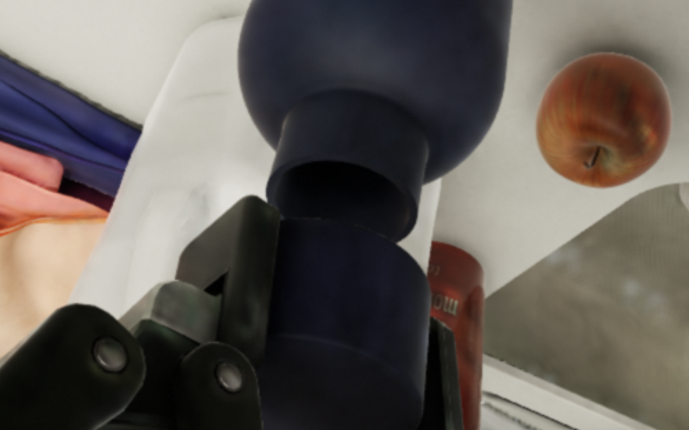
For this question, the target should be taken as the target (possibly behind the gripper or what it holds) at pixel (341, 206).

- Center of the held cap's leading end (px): (323, 287)
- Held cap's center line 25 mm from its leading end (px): (303, 399)
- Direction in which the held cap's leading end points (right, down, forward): [0.10, -0.72, 0.68]
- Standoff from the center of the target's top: 34 mm
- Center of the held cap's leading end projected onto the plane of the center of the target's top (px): (352, 158)
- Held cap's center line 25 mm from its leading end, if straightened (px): (296, 403)
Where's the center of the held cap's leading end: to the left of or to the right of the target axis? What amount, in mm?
0 mm
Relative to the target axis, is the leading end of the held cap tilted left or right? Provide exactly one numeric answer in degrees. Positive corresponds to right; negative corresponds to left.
-2
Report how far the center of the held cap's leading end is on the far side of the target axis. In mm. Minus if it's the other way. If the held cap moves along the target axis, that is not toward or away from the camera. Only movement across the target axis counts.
-18
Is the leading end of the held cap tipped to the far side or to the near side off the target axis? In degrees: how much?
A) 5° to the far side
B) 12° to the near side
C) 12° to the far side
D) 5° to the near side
A
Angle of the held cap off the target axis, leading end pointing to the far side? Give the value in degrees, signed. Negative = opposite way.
5
